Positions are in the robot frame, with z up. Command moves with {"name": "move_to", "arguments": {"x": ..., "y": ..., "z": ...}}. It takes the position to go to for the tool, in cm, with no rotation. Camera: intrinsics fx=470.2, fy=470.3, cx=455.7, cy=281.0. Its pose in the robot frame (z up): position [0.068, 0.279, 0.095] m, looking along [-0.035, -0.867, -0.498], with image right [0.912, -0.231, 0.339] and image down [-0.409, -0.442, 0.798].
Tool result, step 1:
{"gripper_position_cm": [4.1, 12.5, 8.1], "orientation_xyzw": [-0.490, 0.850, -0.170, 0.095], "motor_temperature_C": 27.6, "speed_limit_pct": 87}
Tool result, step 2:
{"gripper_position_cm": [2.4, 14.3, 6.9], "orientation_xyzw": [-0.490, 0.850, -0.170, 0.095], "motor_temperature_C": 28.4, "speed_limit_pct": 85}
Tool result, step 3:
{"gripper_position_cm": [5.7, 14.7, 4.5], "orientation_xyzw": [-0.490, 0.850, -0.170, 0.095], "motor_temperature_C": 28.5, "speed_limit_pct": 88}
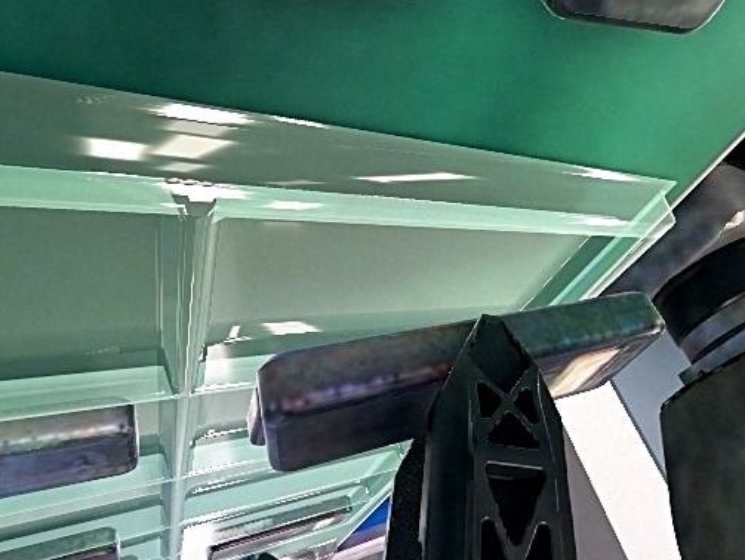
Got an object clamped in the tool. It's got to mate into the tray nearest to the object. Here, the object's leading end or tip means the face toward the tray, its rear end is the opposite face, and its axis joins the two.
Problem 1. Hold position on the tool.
{"name": "move_to", "arguments": {"x": 5.7, "y": 14.7, "z": 4.5}}
